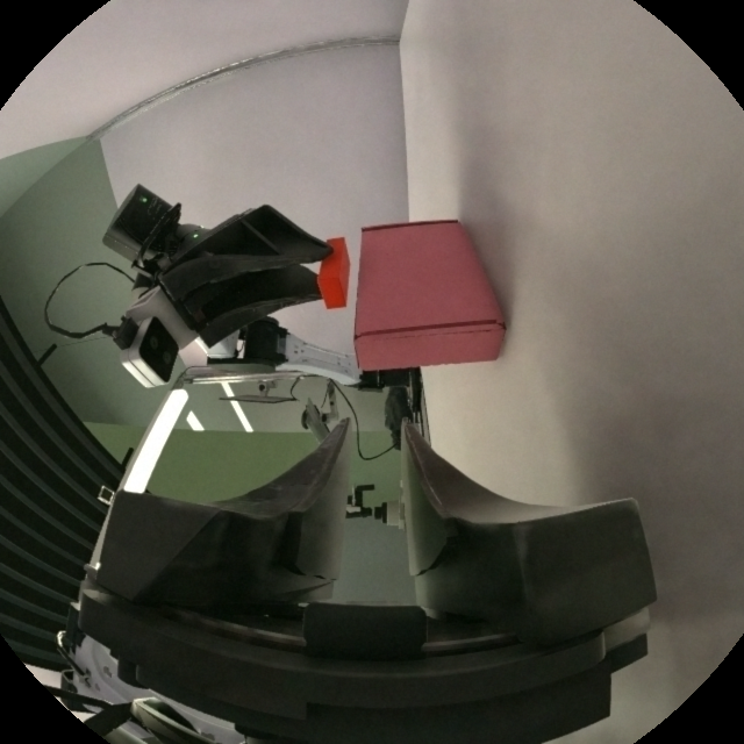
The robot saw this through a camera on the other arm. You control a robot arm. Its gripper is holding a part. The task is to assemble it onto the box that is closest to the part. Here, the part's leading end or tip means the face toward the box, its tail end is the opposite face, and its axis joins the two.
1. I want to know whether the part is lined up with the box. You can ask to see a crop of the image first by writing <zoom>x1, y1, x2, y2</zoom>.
<zoom>210, 140, 530, 460</zoom>
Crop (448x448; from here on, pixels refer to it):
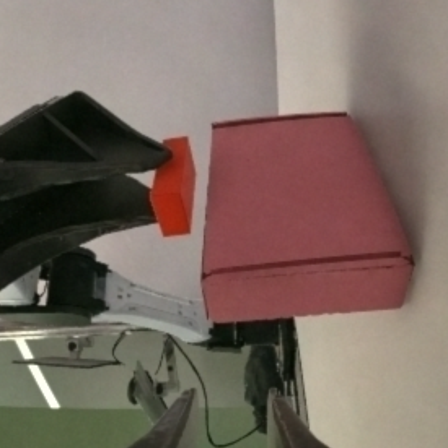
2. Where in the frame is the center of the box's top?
(209, 205)
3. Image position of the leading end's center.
(189, 181)
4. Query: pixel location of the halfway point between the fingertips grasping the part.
(156, 196)
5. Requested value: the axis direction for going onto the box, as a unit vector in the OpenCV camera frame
[1.00, -0.04, -0.06]
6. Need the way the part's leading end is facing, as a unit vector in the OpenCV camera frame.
[0.99, -0.08, -0.11]
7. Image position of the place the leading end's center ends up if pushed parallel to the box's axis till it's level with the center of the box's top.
(207, 180)
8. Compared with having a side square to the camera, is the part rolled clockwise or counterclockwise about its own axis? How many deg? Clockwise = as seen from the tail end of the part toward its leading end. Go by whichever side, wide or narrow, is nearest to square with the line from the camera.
34° clockwise
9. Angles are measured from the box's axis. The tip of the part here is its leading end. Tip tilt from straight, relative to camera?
2° toward the camera.
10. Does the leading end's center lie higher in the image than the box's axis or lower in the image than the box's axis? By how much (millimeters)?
12.5 mm higher
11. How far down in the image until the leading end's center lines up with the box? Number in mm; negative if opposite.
+12.5
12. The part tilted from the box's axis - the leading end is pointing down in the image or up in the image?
Up
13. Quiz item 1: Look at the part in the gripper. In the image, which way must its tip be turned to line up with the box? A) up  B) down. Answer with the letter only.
B
